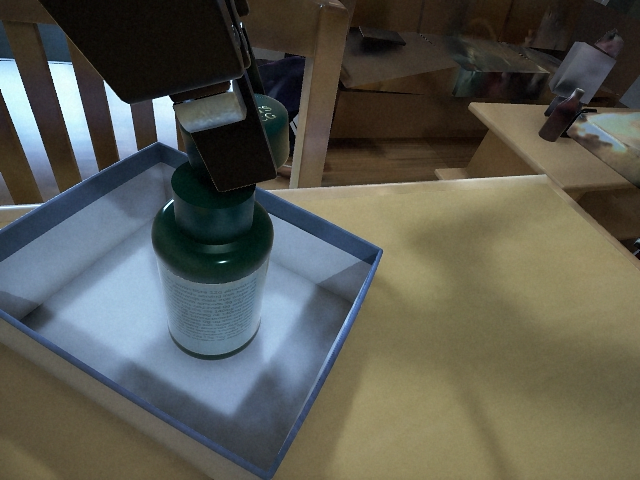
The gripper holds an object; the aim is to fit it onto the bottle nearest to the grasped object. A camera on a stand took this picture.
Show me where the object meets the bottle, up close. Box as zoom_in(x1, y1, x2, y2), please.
zoom_in(140, 30, 380, 270)
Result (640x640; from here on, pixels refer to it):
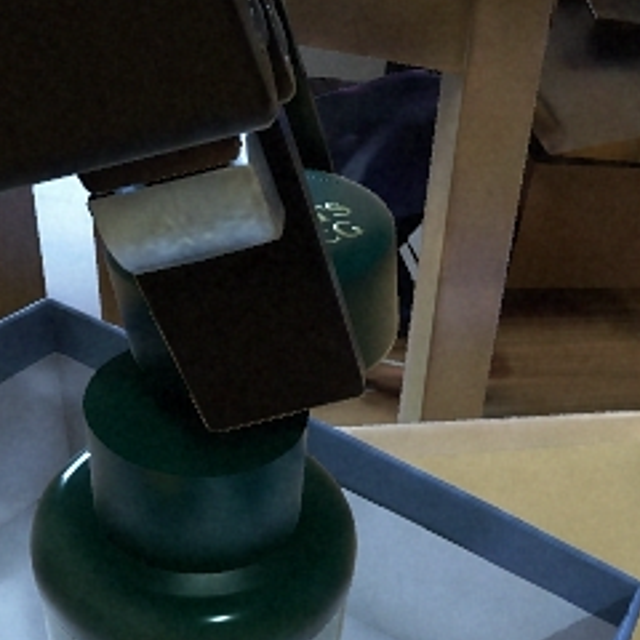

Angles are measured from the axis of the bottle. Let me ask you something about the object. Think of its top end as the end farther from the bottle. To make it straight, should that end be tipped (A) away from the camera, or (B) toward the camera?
B

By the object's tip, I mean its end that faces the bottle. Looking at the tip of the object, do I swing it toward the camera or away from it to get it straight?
Away

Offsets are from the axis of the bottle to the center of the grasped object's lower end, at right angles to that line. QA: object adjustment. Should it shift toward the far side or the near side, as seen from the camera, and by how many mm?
Near side, 12.9 mm

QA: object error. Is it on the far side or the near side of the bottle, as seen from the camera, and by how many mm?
Far side, 12.9 mm
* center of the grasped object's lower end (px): (267, 331)
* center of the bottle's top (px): (199, 402)
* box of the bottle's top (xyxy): [82, 338, 308, 477]
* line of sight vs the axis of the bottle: 51°
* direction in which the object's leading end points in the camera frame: [-0.01, 0.72, 0.70]
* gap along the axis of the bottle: 4.0 mm
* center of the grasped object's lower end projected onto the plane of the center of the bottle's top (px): (266, 353)
